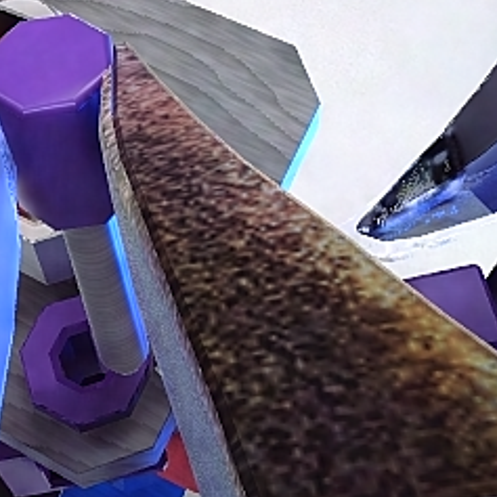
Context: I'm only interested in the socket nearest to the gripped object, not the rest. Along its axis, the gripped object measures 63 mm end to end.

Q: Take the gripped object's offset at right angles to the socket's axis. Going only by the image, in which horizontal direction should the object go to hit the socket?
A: Leftward

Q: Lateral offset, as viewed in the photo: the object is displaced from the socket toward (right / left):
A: Right

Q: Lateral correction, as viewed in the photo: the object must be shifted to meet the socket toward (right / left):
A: Left

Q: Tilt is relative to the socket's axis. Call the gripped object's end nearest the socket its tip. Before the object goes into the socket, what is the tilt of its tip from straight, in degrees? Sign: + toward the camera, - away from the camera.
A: +14°

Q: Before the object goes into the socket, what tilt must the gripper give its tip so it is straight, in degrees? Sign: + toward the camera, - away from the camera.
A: -14°

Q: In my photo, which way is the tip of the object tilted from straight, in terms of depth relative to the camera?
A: Toward the camera

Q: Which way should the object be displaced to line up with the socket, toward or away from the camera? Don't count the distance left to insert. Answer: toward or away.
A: away

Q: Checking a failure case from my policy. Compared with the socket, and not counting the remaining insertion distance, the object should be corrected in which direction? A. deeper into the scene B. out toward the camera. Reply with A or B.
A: A
